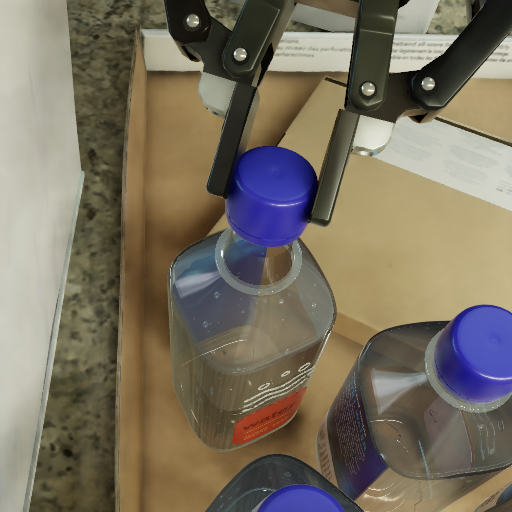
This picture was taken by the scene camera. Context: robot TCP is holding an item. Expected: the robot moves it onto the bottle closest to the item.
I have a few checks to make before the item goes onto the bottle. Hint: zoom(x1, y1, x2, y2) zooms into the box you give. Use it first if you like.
zoom(200, 130, 350, 280)
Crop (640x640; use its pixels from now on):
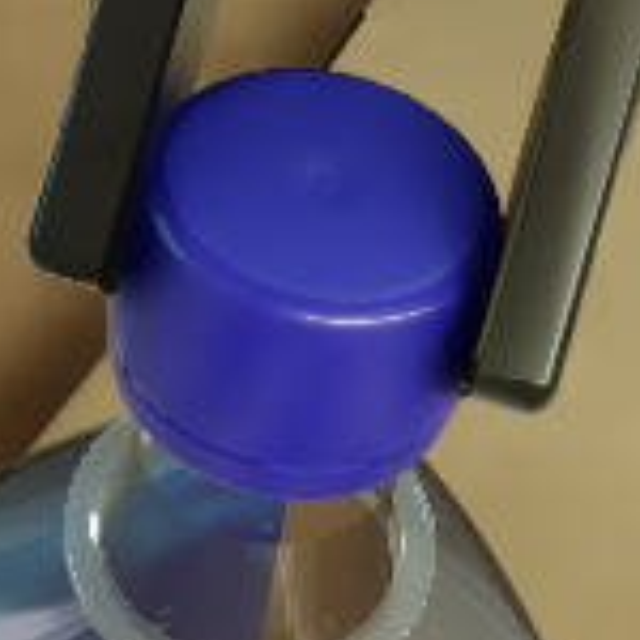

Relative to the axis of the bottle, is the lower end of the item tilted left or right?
left

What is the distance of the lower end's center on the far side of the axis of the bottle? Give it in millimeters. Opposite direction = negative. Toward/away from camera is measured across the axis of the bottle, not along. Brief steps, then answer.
Lower end at (281, 369), bottle at (270, 425)
Gap along the axis ≈ 4.5 mm
Pushed straight on, it lands at (276, 398)
Its miss has a component of 27.6 px away from the camera
Scale that way ≈ 10.06 px/mm
Offset = 27.6 / 10.06 = 2.7 mm
So: 2.7

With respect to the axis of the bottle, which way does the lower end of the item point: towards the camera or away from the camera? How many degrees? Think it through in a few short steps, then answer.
If it were straight, the item would be seen about 33° from end-on
It's seen about 43° from end-on
Its top leans 43 - 33 = 10° away from the camera, so its lower end points towards the camera
So: towards, 10°
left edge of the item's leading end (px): (108, 334)
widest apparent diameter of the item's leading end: 353 px
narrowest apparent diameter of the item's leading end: 257 px
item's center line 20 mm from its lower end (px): (322, 199)
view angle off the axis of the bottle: 32°
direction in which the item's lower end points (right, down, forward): [-0.15, 0.62, 0.77]
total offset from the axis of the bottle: 2.7 mm
